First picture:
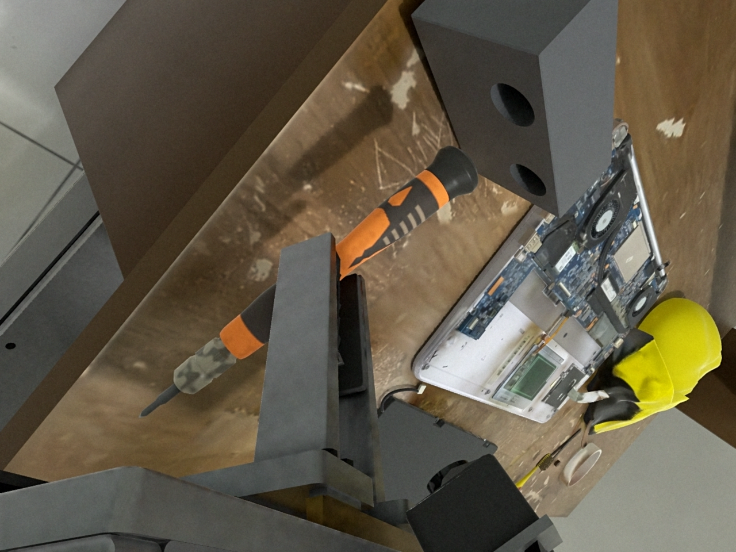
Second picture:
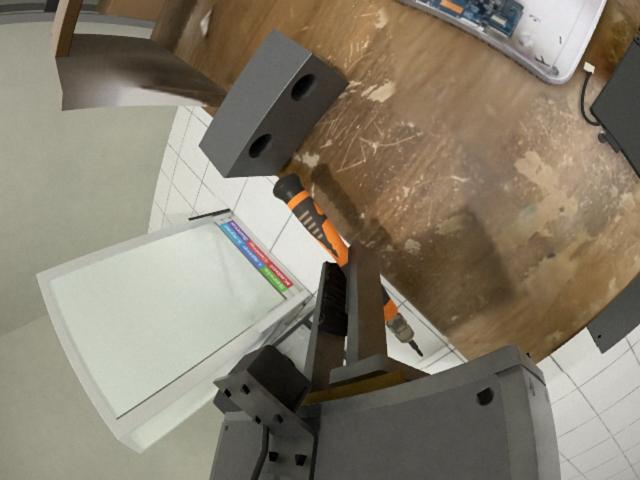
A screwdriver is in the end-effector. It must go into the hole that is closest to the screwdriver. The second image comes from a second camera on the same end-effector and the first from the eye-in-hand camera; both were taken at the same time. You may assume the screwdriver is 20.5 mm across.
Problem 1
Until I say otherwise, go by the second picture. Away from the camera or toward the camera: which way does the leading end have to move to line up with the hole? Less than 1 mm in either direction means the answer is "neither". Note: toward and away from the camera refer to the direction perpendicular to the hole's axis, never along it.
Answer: away
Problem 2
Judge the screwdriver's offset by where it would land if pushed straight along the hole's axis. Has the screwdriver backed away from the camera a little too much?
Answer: No
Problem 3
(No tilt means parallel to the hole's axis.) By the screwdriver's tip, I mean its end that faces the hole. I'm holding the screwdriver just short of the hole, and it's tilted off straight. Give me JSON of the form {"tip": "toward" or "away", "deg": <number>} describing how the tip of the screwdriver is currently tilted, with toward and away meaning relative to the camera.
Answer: {"tip": "toward", "deg": 8}
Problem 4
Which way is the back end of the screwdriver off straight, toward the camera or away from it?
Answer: Away from the camera, by 8°.
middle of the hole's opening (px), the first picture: (512, 105)
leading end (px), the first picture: (468, 160)
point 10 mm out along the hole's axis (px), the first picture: (495, 123)
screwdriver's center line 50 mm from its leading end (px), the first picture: (366, 240)
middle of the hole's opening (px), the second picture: (261, 146)
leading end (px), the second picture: (280, 178)
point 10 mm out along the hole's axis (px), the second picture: (269, 155)
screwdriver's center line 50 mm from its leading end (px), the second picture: (329, 239)
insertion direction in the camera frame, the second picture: [-0.66, -0.74, 0.15]
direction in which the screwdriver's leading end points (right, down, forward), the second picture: [-0.62, -0.78, 0.01]
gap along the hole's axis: 30.2 mm
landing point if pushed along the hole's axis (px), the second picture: (253, 149)
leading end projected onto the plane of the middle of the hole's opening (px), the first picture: (522, 104)
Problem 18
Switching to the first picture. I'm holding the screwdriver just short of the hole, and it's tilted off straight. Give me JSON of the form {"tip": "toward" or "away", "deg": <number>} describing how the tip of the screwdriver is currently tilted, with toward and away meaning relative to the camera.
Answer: {"tip": "away", "deg": 2}
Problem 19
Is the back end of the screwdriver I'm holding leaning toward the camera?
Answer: Yes.
